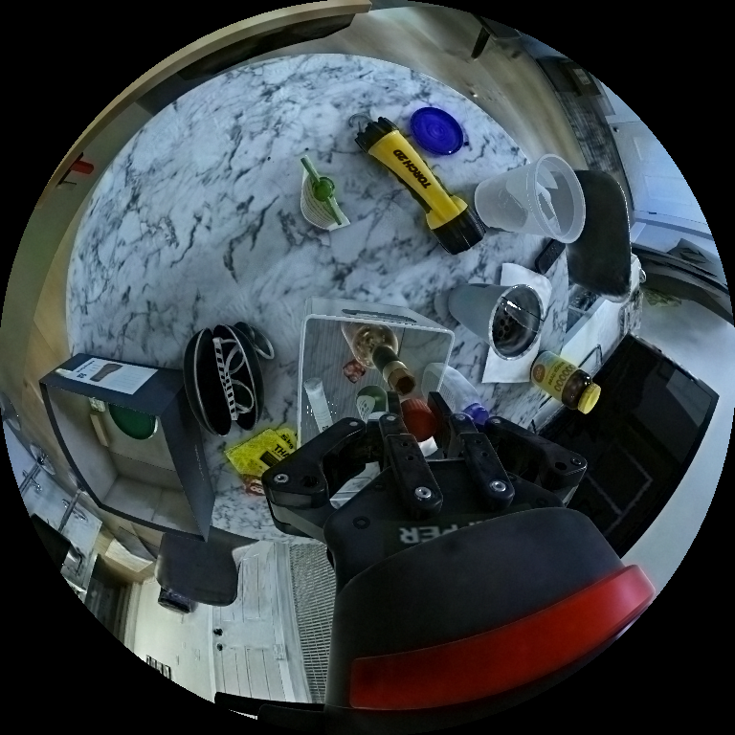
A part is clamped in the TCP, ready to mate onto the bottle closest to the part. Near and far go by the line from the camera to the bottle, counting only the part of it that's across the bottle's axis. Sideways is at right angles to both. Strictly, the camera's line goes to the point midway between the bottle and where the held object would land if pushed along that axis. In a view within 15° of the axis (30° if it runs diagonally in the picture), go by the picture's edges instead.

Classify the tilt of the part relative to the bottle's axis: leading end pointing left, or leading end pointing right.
right
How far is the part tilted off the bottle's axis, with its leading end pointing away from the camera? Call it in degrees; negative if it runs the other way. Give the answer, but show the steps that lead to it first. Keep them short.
Leading end at (412, 414)
20 mm back along its center line: (418, 428)
If it were straight, that would be at (424, 433)
The difference has a component of 6.3 px towards the camera
At about 1.14 px/mm, that's 6.3 / 1.14 = 5.5 mm
Its tail end leans asin(5.5 / 20) = 16° that way, so its leading end points away from the camera
Final answer: 16
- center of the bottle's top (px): (405, 385)
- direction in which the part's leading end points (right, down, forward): [-0.01, -0.25, 0.97]
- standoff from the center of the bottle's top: 32.1 mm
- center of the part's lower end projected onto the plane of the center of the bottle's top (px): (396, 390)
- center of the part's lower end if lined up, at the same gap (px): (422, 408)
